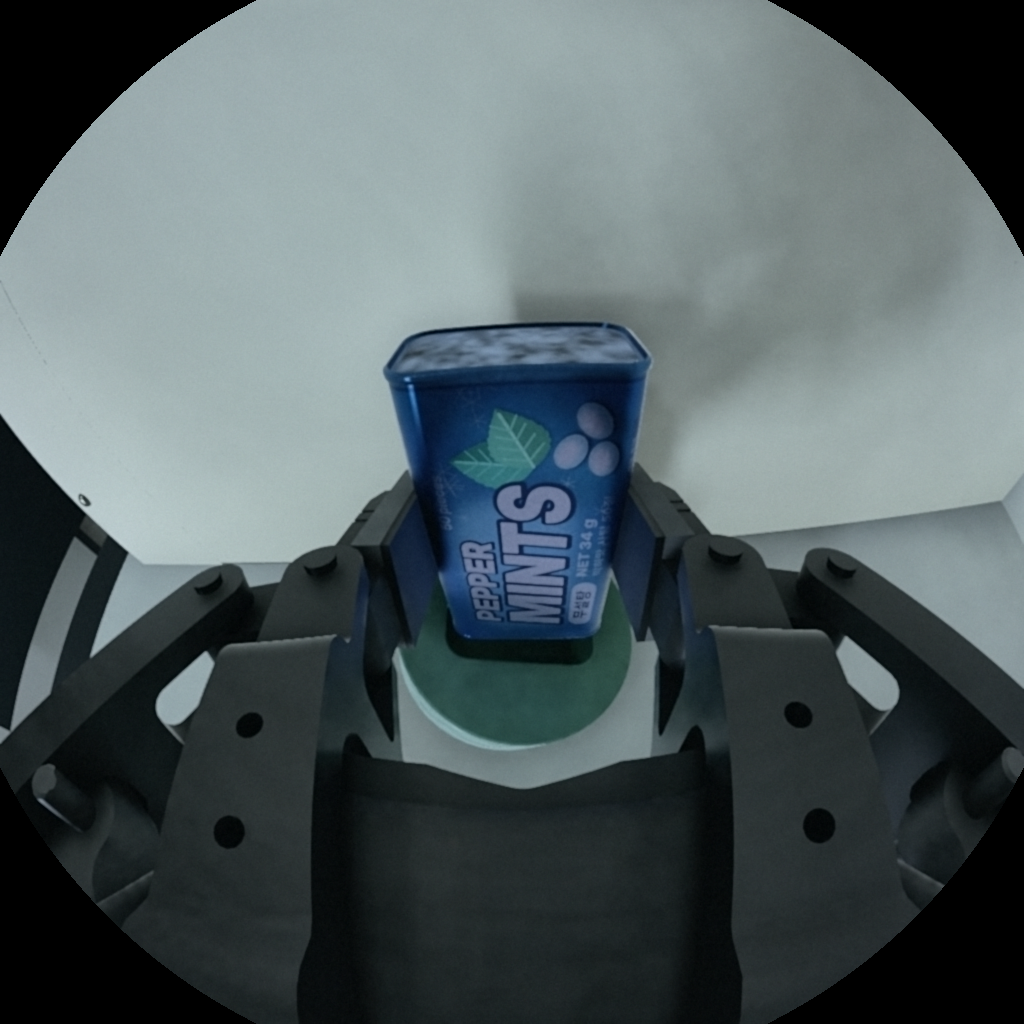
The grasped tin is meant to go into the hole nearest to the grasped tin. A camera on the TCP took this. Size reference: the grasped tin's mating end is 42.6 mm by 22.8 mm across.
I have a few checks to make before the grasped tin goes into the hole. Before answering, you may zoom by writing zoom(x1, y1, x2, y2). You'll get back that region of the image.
zoom(360, 290, 810, 740)
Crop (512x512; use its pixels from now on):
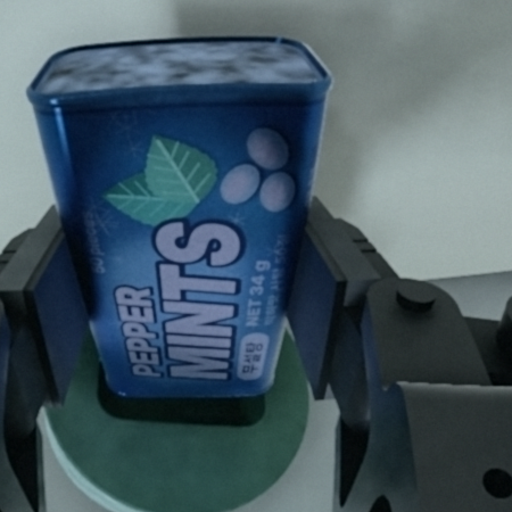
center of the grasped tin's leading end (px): [189, 359]
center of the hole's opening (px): [184, 377]
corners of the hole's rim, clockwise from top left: [102, 324], [259, 341], [267, 427], [94, 416]
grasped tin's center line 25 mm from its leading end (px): [189, 297]
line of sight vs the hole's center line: 25 degrees
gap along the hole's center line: 6.8 mm
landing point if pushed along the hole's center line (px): [183, 369]
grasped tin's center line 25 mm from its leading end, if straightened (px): [218, 313]
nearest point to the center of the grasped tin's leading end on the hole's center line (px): [190, 367]
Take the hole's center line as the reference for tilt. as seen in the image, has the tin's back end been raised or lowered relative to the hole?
it's been raised.
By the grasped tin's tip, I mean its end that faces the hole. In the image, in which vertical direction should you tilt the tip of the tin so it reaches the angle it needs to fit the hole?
Up
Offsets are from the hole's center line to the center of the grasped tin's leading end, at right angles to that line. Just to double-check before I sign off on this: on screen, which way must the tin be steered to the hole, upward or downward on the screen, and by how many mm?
Downward, 2.3 mm
